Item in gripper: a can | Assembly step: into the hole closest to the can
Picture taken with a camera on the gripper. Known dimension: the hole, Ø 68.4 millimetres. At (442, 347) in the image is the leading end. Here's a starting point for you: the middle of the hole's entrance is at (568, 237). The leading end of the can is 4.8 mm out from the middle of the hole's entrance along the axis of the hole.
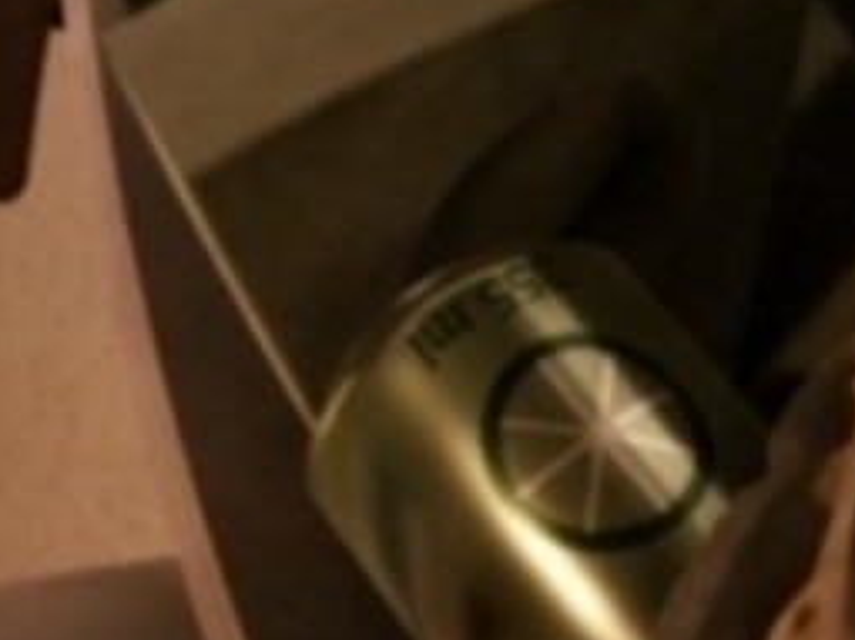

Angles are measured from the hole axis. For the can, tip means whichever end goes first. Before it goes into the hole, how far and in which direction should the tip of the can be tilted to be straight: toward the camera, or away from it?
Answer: 8° away from the camera
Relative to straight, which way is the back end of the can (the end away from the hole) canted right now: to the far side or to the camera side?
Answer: Far side
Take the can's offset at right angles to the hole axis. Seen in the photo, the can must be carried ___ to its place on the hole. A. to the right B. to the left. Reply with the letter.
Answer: A
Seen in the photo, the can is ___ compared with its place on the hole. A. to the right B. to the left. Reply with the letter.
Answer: B
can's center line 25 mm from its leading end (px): (527, 455)
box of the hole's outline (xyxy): [404, 77, 711, 375]
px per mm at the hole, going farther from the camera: 3.0
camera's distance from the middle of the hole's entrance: 17.1 cm
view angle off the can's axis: 65°
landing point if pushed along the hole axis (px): (428, 329)
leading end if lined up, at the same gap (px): (584, 253)
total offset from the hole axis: 30.6 mm
